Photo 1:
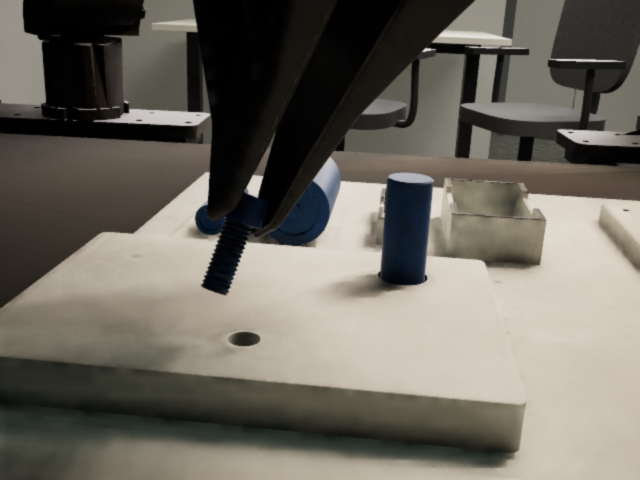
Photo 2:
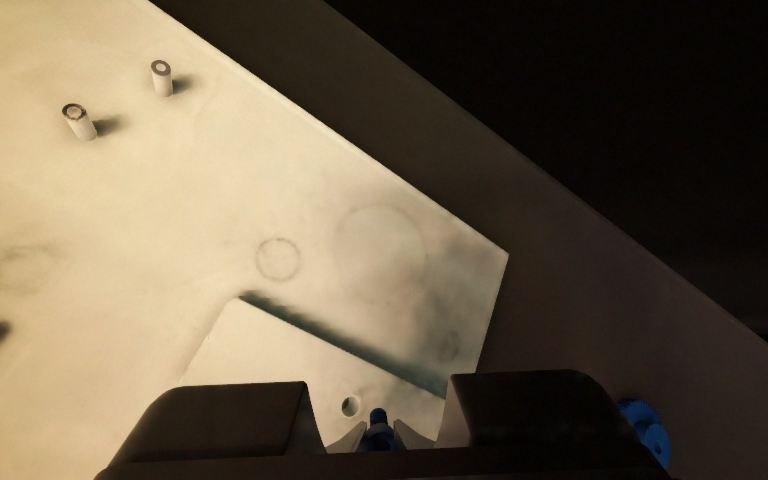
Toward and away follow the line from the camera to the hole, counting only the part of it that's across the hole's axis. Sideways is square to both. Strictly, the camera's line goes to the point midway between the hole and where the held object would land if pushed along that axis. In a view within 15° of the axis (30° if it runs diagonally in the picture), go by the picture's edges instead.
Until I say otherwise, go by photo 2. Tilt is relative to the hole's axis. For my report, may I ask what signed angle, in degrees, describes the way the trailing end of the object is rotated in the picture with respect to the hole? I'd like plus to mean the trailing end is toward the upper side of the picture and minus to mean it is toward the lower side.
-20°
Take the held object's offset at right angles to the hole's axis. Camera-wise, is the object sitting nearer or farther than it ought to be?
farther
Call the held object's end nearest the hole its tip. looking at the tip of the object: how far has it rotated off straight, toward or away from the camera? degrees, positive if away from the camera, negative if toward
+15°
